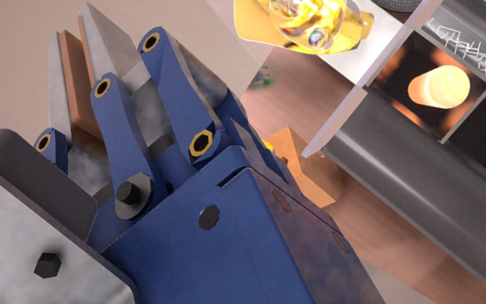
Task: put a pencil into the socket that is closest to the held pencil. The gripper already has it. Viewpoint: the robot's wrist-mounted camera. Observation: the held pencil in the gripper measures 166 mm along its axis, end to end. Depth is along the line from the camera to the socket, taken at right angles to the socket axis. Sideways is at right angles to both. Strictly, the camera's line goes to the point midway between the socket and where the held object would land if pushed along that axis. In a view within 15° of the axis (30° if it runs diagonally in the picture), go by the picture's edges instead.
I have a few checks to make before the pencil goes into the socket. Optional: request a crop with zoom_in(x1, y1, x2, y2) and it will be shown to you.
zoom_in(230, 100, 330, 200)
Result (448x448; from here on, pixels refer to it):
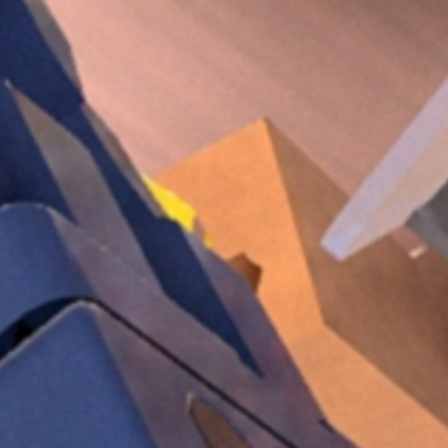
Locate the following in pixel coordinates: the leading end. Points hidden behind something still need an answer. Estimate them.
(208, 244)
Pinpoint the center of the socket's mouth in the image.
(234, 282)
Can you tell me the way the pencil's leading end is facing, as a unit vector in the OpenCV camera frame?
[0.48, 0.26, 0.84]
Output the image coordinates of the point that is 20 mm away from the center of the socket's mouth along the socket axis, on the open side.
(166, 226)
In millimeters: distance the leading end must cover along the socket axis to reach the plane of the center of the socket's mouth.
3 mm
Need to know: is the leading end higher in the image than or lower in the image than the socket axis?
higher
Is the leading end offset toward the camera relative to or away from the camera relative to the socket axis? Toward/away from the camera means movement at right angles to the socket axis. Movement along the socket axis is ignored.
away
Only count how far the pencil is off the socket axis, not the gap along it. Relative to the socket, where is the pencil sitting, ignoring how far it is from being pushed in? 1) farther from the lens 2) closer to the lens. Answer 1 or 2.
1
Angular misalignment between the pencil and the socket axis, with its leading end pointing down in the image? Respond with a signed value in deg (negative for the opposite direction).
-4
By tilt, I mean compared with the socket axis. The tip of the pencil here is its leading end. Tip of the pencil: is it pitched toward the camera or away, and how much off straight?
Away, 9°
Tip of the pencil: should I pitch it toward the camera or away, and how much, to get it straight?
Toward, 9°
